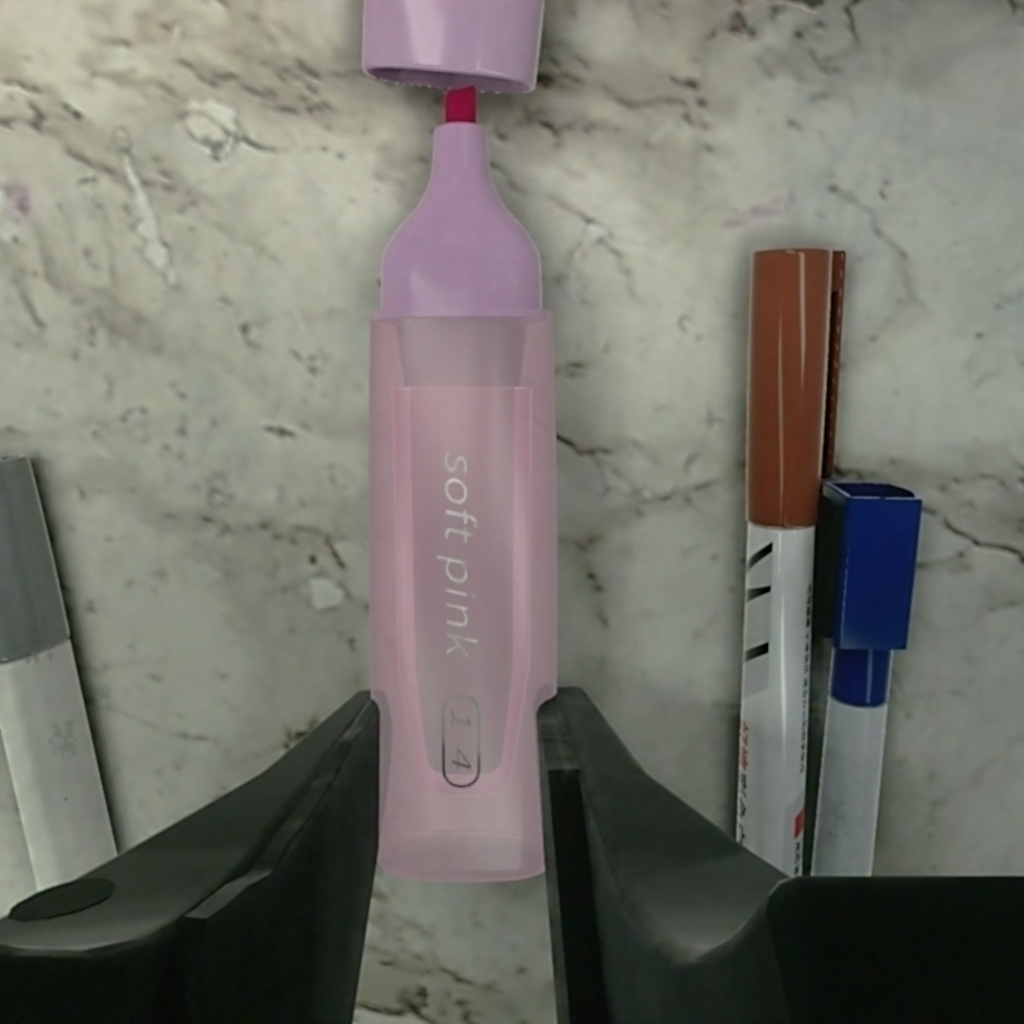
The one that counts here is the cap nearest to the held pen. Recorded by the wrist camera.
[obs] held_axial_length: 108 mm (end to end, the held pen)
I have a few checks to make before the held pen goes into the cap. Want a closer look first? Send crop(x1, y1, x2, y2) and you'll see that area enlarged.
crop(260, 10, 590, 340)
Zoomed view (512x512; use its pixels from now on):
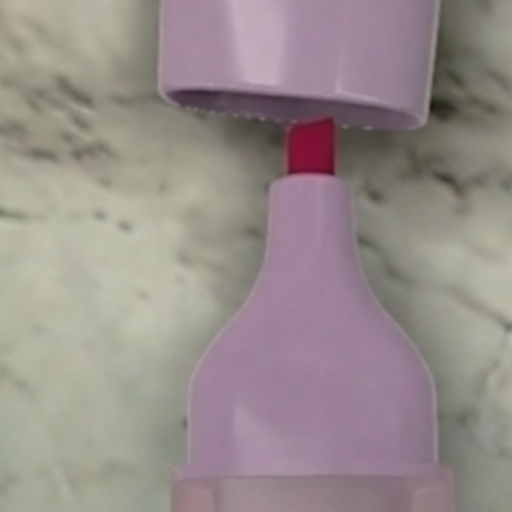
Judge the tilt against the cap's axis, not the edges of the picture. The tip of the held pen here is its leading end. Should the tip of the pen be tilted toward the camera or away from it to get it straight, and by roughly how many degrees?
Toward the camera, 10°
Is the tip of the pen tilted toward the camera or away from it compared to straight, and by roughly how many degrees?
Away from the camera, 10°
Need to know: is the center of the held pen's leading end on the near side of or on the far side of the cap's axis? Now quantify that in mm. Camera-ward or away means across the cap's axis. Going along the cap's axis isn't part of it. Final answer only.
near side, 4 mm
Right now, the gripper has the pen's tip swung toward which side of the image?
Left
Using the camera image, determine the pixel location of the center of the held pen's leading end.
[311, 117]
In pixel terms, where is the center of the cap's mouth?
[294, 109]
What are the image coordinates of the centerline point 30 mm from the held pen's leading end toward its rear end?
[313, 468]
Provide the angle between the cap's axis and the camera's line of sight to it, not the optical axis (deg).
82°
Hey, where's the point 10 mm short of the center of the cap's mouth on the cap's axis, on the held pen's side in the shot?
[286, 227]
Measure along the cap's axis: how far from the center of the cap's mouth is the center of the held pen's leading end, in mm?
1 mm
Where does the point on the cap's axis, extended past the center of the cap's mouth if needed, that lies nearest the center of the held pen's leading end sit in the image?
[293, 122]
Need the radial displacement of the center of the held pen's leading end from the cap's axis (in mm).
4 mm
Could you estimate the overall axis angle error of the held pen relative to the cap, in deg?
11°
